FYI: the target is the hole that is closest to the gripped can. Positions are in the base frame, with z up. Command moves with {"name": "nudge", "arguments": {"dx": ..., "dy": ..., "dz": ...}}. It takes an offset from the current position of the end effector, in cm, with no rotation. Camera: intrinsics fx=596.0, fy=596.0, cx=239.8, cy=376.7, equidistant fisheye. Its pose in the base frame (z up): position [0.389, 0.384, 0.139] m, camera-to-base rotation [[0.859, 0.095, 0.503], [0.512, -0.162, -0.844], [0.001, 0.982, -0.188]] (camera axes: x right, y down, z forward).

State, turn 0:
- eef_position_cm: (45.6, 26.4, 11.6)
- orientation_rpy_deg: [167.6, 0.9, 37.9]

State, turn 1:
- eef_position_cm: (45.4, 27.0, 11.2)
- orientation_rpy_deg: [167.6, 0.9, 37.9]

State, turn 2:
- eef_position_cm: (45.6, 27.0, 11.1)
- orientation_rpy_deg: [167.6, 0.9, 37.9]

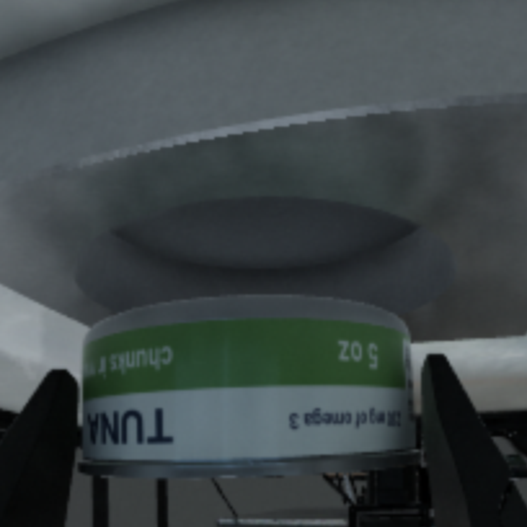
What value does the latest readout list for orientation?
[167.6, 0.9, 37.9]
